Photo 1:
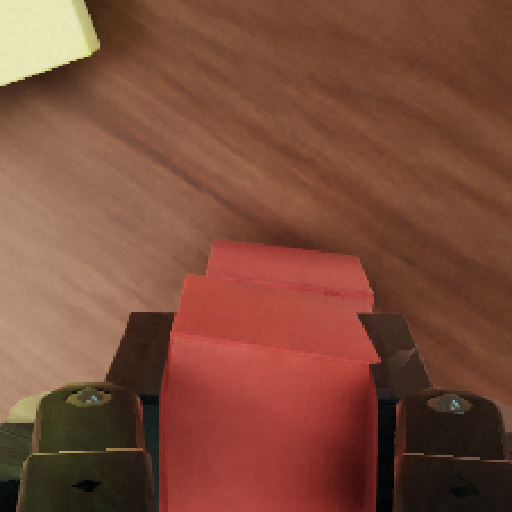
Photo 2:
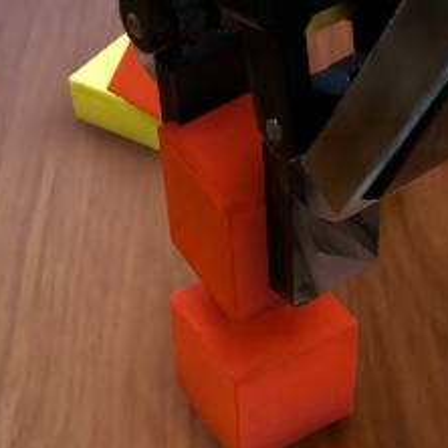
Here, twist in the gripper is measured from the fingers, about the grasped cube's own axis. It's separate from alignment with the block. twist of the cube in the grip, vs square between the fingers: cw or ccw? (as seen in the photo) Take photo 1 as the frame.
cw

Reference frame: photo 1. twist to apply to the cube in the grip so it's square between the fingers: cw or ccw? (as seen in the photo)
ccw

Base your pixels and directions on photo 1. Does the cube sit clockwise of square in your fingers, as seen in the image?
Yes

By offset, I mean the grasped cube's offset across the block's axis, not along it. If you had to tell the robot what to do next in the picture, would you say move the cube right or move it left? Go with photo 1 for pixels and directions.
I'd say move it right.

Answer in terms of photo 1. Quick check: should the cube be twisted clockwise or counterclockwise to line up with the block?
counterclockwise

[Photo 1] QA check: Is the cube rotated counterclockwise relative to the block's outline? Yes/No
No

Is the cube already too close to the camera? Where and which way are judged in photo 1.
Yes

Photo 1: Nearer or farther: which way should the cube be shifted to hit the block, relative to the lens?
Farther

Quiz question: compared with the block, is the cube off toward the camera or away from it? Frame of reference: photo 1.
Toward it
